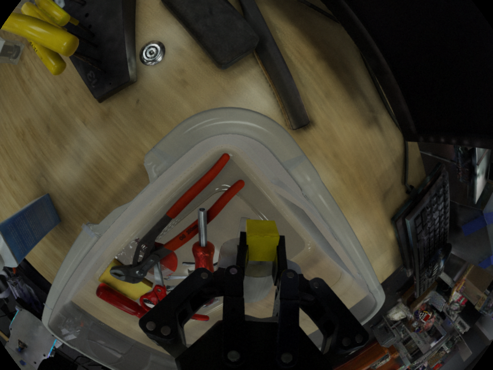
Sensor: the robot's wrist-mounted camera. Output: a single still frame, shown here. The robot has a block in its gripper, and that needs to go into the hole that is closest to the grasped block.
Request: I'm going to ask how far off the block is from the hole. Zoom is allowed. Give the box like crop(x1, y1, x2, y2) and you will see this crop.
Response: crop(210, 210, 310, 310)
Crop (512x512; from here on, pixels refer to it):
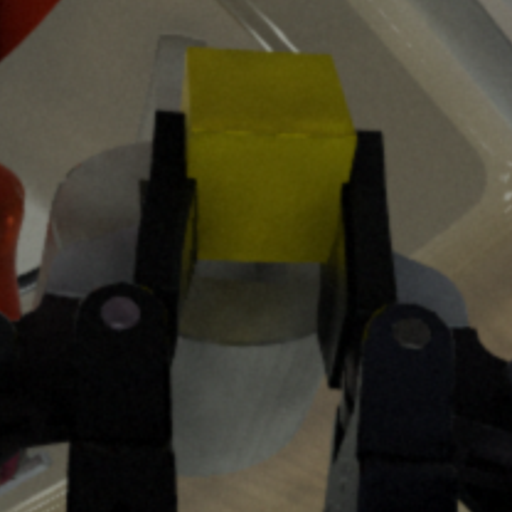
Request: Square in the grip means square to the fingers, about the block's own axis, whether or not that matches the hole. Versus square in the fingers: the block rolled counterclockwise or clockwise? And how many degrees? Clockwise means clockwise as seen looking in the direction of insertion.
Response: counterclockwise, 5°
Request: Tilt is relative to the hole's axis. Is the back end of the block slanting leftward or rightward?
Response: It slants leftward.
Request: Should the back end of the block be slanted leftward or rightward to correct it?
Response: It should be slanted rightward.
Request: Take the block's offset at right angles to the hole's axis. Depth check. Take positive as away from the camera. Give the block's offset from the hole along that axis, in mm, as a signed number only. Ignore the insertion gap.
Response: -9
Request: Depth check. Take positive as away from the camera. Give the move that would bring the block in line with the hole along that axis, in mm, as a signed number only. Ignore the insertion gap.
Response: +9
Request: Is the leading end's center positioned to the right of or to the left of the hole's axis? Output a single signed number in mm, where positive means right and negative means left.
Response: 6
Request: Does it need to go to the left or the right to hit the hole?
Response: left
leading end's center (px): (249, 213)
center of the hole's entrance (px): (210, 230)
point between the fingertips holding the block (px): (260, 166)
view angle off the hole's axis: 53°
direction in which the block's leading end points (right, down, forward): [-0.09, 0.94, 0.33]
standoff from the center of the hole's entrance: 13 mm
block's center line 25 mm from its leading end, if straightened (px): (287, 91)
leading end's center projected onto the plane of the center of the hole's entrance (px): (231, 268)
